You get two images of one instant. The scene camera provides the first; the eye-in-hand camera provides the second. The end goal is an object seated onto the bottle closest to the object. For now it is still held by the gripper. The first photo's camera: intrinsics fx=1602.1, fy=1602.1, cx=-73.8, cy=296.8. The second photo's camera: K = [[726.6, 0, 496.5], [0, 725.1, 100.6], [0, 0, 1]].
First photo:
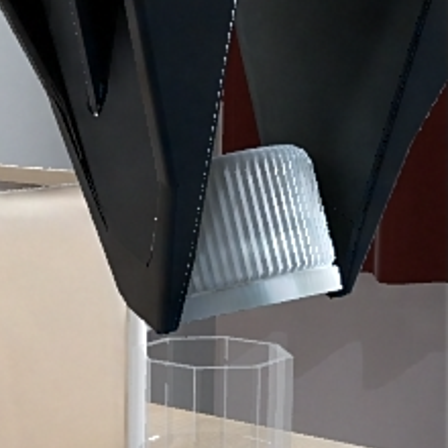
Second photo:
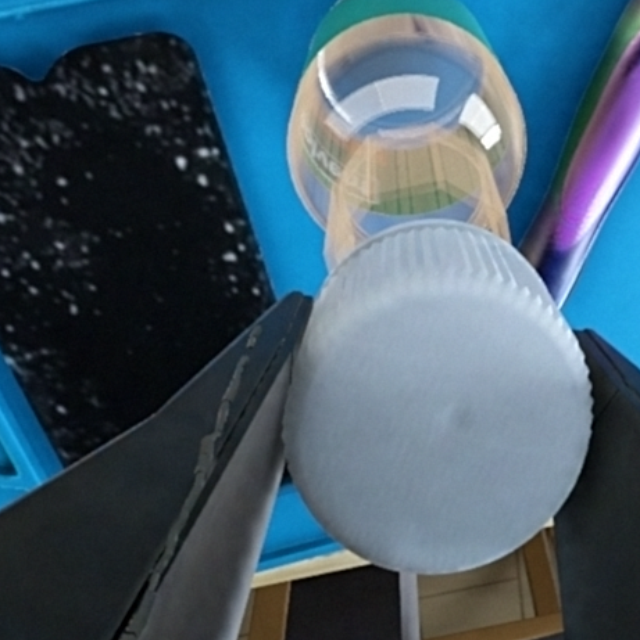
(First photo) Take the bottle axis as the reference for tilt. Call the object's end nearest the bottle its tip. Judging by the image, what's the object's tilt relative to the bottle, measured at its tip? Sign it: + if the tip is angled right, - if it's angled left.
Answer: 14°
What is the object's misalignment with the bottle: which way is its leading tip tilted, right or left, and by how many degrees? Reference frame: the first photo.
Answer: Right, 14 degrees
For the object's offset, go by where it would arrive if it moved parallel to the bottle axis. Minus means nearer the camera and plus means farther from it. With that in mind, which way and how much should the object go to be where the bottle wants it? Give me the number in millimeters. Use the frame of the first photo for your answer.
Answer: +3.6 mm
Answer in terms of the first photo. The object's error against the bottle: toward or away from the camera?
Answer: Toward
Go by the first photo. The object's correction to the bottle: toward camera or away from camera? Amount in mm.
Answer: Away from camera, 3.6 mm.
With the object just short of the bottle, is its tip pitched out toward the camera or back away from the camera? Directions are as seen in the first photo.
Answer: Out toward the camera
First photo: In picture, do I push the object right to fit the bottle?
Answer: No
